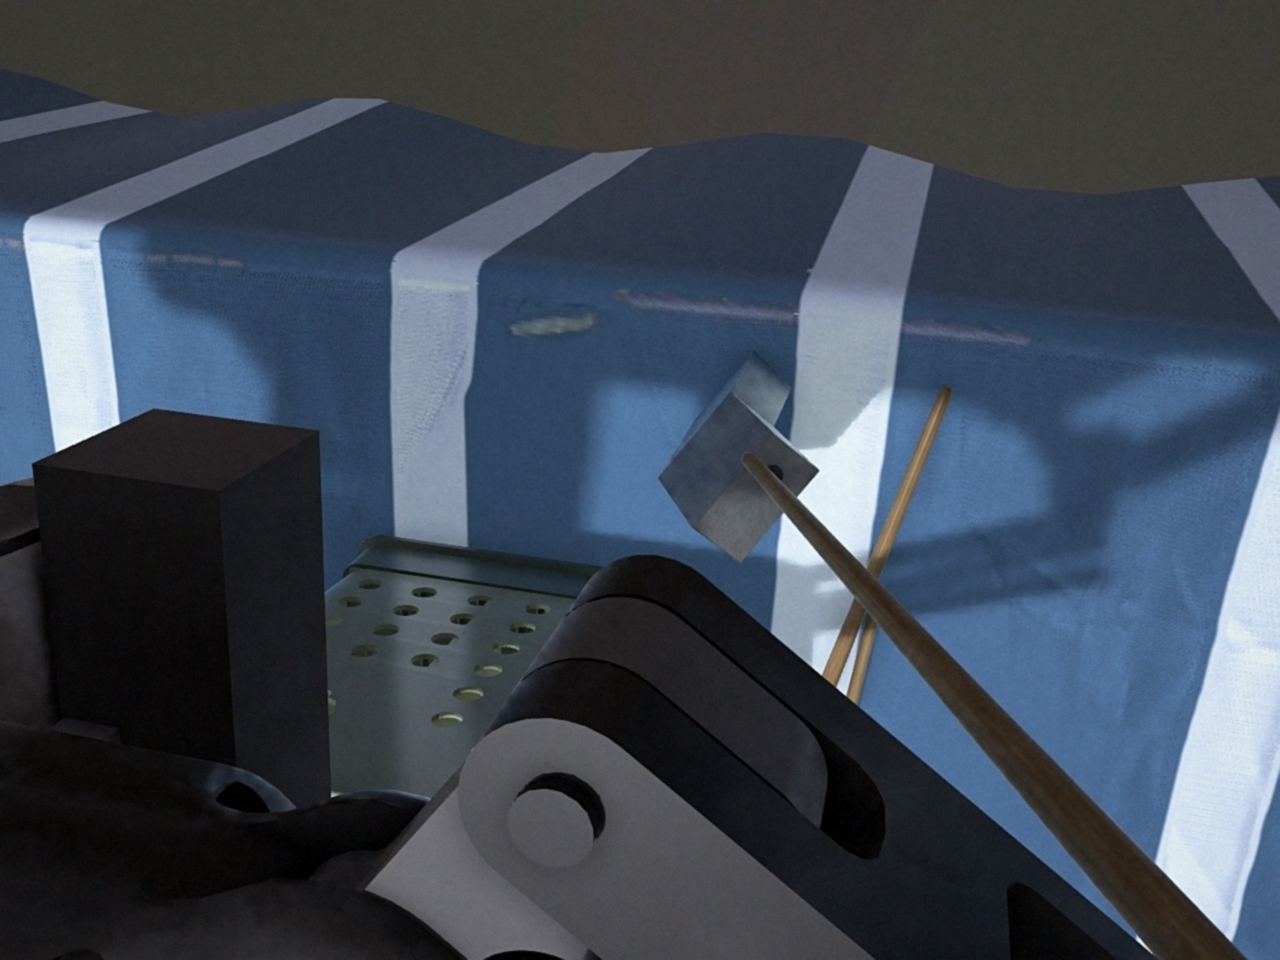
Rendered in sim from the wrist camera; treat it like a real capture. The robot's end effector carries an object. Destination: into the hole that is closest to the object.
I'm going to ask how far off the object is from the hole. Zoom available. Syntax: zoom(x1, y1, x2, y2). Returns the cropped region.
zoom(680, 370, 820, 510)
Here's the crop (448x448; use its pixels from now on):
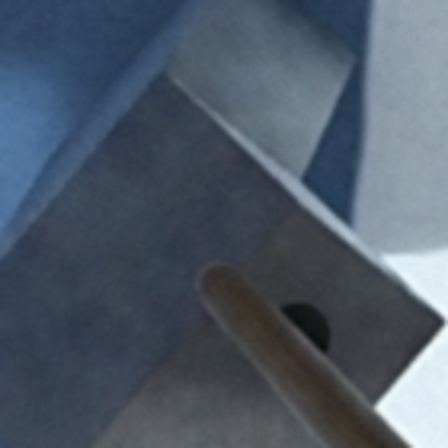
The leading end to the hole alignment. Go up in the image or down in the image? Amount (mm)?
6.2 mm down
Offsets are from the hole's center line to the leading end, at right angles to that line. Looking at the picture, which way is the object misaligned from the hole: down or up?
Up
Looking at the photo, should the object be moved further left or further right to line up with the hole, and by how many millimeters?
Further right, 7.4 mm
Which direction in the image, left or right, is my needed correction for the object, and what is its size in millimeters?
Right, 7.4 mm
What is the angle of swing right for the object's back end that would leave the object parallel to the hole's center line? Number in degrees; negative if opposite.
0
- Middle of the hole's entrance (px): x=294, y=338
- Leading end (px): x=213, y=277
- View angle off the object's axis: 26 deg
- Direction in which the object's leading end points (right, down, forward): [-0.22, -0.34, 0.91]
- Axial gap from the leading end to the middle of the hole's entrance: 1.5 mm
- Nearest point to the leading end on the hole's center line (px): x=300, y=344
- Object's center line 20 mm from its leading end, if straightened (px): x=294, y=365
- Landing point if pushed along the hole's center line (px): x=207, y=271
